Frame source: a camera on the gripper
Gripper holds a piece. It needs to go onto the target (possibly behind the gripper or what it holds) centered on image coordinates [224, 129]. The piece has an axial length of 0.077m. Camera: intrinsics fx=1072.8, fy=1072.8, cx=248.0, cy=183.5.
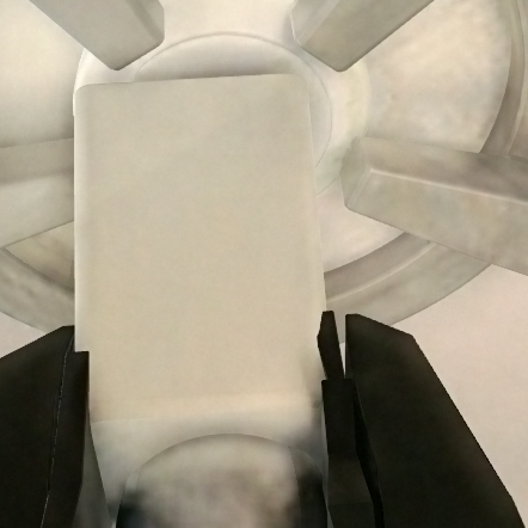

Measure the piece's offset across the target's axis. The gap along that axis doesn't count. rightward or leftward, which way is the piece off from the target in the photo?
leftward

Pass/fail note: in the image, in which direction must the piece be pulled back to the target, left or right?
Right

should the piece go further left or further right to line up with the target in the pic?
further right

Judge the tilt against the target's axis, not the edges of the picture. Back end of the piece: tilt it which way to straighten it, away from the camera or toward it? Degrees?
Toward the camera, 4.4°

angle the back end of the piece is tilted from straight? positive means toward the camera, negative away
-4.4°
